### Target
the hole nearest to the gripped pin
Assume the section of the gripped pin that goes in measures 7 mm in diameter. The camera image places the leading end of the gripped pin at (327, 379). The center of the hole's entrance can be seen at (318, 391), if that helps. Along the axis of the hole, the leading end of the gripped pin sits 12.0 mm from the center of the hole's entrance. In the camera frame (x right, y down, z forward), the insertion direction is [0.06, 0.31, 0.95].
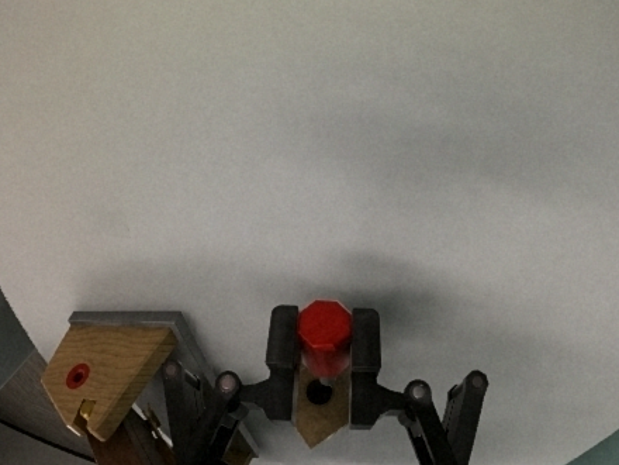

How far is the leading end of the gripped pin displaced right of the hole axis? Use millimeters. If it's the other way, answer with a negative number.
5.2
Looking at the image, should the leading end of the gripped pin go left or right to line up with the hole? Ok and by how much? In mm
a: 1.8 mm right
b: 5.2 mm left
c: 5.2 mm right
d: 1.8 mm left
b
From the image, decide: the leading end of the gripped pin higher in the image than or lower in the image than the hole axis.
Higher
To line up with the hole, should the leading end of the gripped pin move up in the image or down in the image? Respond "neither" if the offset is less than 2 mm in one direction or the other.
Down
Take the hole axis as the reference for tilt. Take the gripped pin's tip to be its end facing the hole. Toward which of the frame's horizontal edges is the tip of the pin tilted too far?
Toward the bottom edge
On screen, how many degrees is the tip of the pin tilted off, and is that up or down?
9°, down
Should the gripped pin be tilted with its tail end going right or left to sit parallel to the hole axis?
Left
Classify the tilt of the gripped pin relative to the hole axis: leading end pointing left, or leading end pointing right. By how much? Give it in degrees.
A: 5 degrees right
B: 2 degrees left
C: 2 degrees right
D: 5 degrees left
D
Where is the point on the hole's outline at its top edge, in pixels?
(319, 378)
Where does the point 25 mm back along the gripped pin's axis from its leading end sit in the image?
(326, 358)
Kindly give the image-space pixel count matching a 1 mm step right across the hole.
2.2
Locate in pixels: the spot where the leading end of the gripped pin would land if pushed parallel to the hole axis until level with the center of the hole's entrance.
(330, 382)
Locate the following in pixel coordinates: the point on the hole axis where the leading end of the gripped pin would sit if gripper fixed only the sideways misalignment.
(315, 389)
